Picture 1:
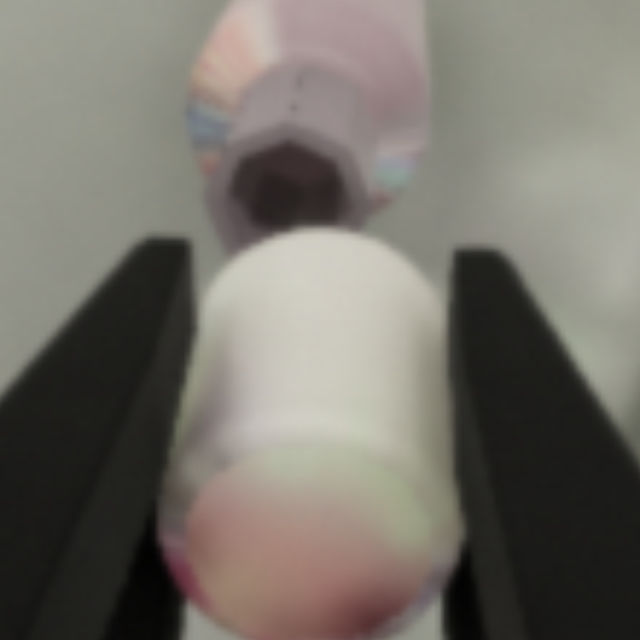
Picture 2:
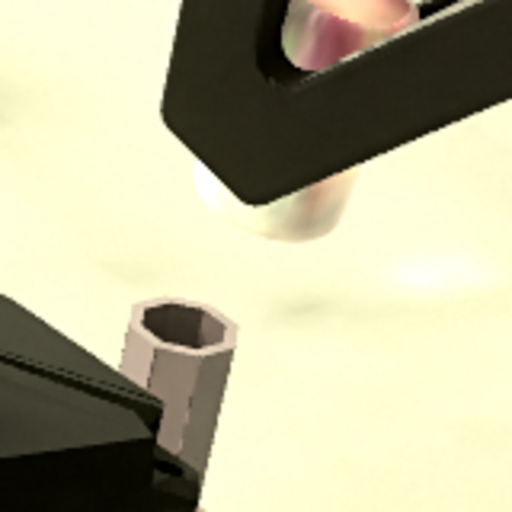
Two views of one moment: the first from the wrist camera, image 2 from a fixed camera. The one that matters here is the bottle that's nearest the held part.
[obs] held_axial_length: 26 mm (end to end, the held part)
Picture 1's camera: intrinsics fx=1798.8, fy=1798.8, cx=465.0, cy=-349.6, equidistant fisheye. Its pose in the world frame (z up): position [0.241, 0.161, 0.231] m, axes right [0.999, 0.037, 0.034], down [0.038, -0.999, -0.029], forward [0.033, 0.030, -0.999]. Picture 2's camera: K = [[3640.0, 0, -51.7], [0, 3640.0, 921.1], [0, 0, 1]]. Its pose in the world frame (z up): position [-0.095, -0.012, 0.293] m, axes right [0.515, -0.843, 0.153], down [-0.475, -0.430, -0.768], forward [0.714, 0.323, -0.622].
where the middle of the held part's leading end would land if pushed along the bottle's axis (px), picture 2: (234, 330)
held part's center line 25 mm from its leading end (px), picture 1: (309, 537)
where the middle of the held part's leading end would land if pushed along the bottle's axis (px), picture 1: (332, 262)
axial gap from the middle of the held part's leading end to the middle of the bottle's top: 0.0157 m
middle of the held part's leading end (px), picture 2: (264, 202)
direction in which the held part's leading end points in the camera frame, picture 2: [-0.27, 0.71, 0.65]

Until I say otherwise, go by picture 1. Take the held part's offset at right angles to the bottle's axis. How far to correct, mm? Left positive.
4.0 mm

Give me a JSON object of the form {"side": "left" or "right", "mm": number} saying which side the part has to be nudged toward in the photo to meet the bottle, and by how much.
{"side": "left", "mm": 4.0}

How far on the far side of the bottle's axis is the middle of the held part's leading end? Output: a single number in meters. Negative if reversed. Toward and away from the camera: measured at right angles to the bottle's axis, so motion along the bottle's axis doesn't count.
0.0041
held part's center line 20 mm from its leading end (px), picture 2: (327, 40)
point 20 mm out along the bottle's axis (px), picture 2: (220, 161)
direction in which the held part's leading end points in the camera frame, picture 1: [-0.04, -0.10, 0.99]

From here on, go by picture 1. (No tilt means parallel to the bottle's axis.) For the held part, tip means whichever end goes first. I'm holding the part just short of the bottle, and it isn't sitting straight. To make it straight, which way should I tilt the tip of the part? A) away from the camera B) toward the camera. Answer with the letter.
A

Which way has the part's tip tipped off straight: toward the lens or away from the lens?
Toward the lens, by 7°.
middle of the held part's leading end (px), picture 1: (323, 333)
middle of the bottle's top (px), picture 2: (184, 325)
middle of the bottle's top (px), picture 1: (288, 203)
